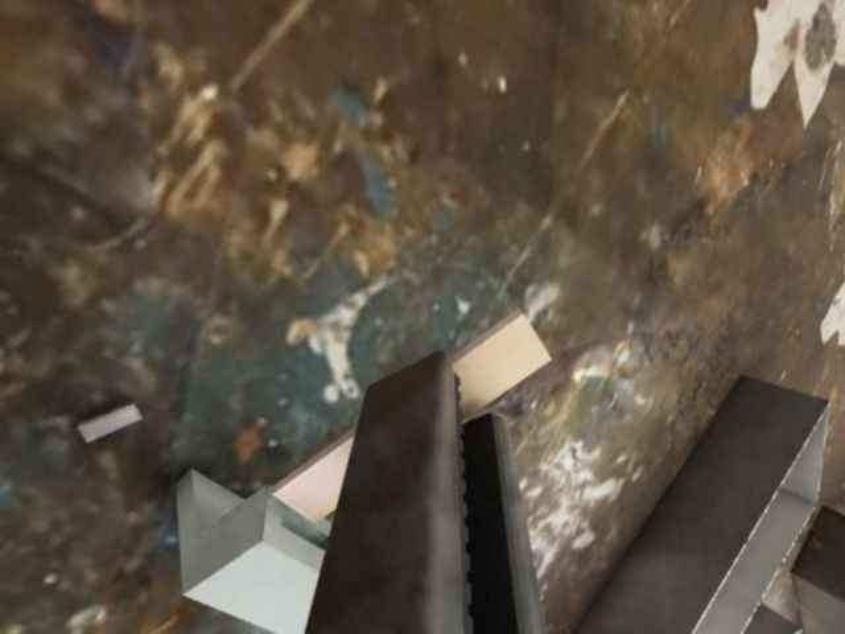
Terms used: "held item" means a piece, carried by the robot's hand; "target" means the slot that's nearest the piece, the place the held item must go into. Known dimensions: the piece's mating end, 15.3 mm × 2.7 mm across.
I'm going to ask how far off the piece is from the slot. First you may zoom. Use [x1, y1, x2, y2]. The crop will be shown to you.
[190, 454, 370, 634]
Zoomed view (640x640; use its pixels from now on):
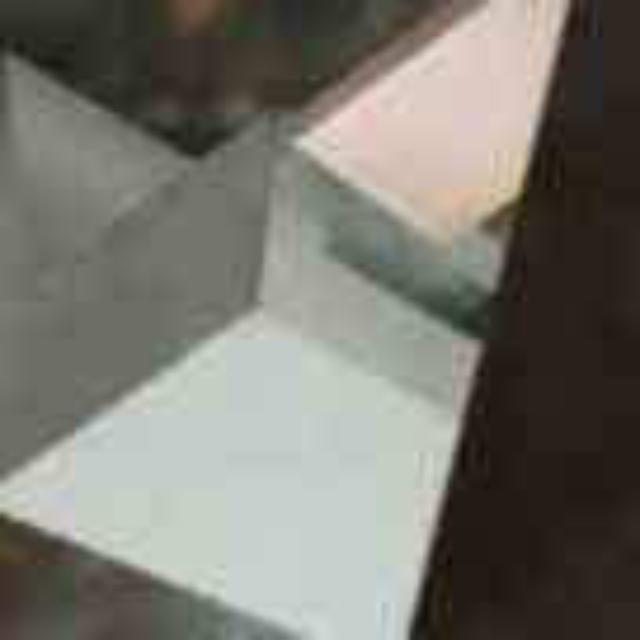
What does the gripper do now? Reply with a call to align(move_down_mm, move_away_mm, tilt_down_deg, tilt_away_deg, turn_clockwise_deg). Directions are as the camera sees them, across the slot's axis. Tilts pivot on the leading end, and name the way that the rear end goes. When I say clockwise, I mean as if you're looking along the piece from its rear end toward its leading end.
align(7.1, 4.6, 0, -1, -1)
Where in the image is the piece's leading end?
(369, 182)
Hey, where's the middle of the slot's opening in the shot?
(413, 274)
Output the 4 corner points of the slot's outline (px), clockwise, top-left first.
(328, 193), (494, 293), (495, 353), (323, 254)
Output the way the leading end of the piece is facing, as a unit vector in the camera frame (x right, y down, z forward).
[-0.80, 0.59, 0.14]
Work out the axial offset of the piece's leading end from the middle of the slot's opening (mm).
4 mm
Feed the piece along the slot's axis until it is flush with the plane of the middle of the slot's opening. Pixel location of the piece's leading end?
(331, 208)
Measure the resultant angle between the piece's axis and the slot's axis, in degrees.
1°
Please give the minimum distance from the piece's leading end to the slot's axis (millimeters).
8 mm
